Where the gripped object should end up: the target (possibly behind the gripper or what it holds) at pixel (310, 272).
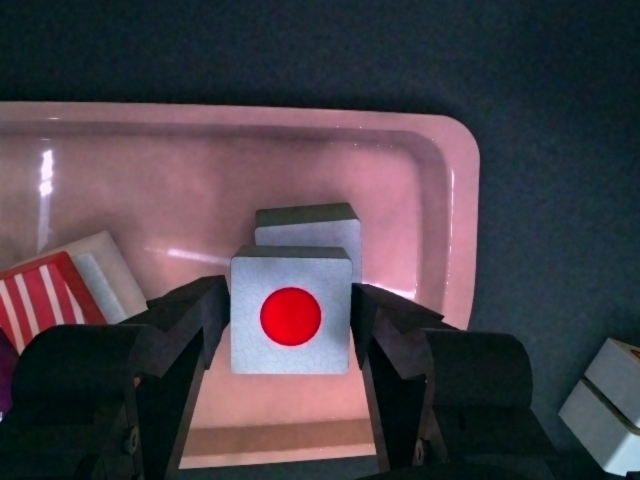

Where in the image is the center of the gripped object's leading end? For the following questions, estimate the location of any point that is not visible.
(291,298)
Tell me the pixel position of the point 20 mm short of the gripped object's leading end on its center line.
(290,315)
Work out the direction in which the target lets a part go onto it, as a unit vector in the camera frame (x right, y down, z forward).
[-0.11, -0.35, 0.93]
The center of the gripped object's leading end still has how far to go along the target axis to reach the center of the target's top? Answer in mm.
5.1 mm
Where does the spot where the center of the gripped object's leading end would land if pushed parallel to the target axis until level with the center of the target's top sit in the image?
(290,291)
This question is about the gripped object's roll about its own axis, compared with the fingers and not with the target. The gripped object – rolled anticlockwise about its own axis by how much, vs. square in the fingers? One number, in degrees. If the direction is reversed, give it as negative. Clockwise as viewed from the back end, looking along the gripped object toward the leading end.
0
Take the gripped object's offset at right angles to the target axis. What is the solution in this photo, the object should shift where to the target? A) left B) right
B
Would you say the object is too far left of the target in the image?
Yes
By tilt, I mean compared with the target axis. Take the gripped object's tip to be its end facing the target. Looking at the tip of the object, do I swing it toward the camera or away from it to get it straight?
Toward
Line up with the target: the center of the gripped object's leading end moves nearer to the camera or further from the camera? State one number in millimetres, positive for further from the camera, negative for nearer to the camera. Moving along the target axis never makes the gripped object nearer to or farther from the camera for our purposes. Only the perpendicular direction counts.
-5.9
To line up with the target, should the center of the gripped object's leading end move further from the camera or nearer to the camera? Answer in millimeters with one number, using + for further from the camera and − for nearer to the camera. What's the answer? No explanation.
-5.9
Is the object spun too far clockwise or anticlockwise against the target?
clockwise
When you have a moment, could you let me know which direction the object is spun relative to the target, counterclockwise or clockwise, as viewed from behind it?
Clockwise
